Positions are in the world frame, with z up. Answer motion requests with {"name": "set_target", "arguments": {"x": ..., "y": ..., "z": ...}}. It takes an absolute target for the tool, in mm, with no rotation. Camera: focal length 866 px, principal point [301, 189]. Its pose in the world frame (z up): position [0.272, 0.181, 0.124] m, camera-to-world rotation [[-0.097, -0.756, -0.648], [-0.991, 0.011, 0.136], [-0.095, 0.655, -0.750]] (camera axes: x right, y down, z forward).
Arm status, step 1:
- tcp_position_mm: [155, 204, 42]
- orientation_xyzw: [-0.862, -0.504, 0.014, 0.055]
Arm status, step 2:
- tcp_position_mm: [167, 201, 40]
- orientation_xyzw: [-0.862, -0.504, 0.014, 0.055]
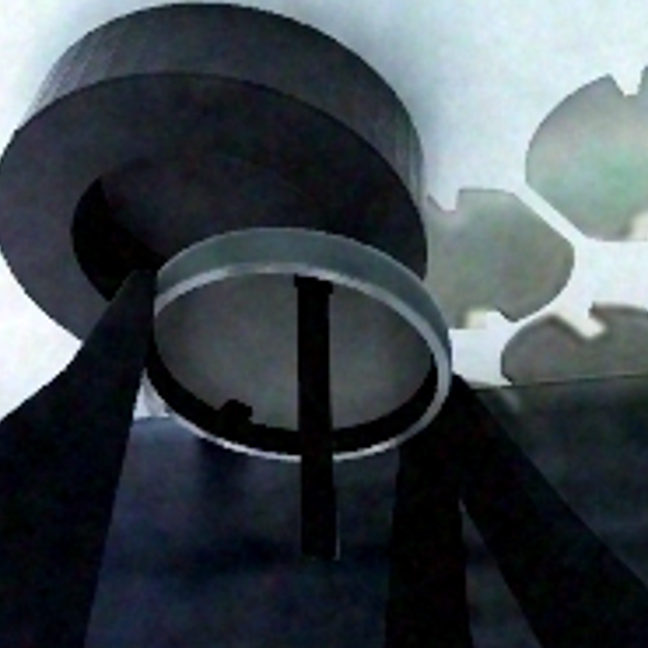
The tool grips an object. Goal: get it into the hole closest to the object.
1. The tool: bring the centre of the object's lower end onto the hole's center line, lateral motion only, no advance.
{"name": "set_target", "arguments": {"x": 160, "y": 220, "z": 40}}

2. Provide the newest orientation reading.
[-0.862, -0.504, 0.014, 0.055]
